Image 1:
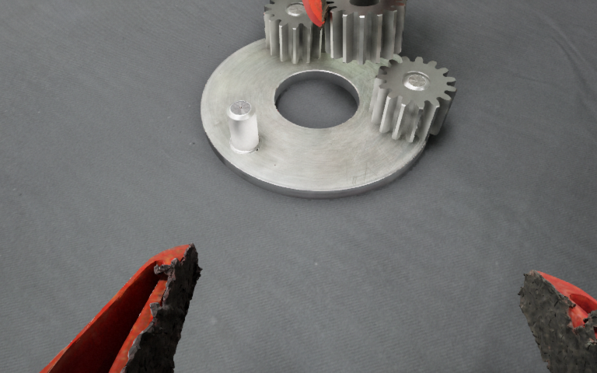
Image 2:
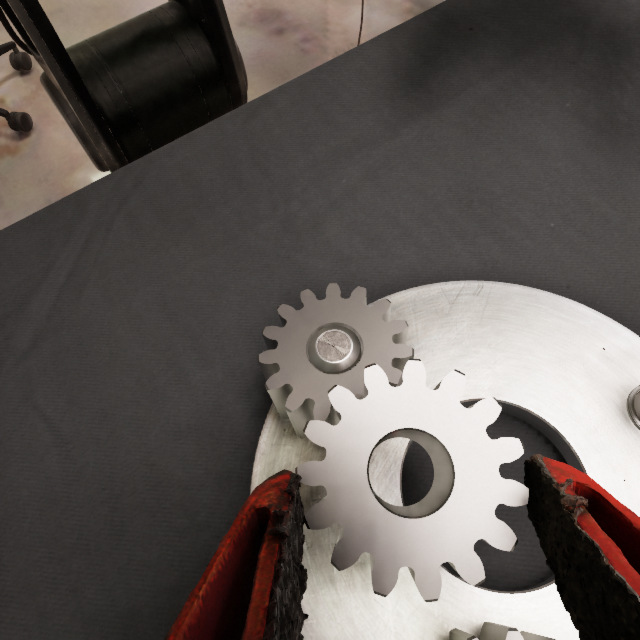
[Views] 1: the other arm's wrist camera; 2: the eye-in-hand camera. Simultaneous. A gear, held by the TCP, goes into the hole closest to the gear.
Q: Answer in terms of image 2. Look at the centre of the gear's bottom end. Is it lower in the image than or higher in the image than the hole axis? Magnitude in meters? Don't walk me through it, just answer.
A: 0.0009 m lower
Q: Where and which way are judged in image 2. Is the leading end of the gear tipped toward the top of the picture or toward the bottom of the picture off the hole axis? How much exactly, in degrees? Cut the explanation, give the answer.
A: 12° up
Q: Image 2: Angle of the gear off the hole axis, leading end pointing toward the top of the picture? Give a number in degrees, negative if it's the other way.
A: +12
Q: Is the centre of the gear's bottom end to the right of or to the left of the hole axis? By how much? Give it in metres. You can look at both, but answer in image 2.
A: 0.0273 m left
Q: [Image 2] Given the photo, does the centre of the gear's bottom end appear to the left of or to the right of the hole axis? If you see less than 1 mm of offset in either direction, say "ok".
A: Left
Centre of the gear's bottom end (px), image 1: x=363, y=47
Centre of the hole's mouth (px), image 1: x=316, y=97
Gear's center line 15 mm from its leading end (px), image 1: x=364, y=20
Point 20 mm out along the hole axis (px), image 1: x=318, y=70
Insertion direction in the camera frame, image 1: [-0.01, 0.59, 0.80]
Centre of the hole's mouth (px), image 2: x=494, y=487
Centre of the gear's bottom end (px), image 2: x=400, y=471
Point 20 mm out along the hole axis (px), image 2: x=512, y=471
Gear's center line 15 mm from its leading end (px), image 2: x=405, y=471
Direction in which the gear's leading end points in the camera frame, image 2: [0.08, 0.29, 0.95]
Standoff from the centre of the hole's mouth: 0.0272 m
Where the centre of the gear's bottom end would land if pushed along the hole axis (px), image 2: x=395, y=492
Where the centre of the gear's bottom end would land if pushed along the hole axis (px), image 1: x=357, y=85
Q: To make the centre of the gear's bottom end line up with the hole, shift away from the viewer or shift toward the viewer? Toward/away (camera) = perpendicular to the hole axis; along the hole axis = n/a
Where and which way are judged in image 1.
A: Toward
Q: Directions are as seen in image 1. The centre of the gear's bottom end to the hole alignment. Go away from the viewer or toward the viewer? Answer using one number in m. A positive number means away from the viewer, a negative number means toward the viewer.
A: -0.0136
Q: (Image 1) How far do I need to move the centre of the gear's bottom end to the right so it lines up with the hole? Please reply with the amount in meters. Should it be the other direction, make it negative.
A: -0.0237
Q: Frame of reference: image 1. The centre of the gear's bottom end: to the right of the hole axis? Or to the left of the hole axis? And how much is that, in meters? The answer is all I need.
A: 0.0237 m right
